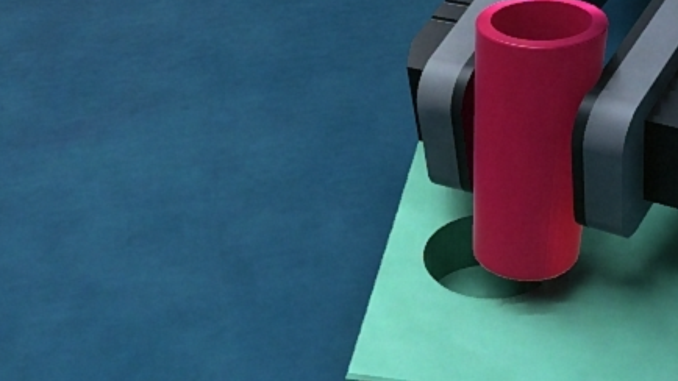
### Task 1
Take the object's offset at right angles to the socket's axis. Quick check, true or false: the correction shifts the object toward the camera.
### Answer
False
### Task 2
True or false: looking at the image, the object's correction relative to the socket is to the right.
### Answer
False
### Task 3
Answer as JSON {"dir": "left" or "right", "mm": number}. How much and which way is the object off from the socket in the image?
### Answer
{"dir": "right", "mm": 5.0}
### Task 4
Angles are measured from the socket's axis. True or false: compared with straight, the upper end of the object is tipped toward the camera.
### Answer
False
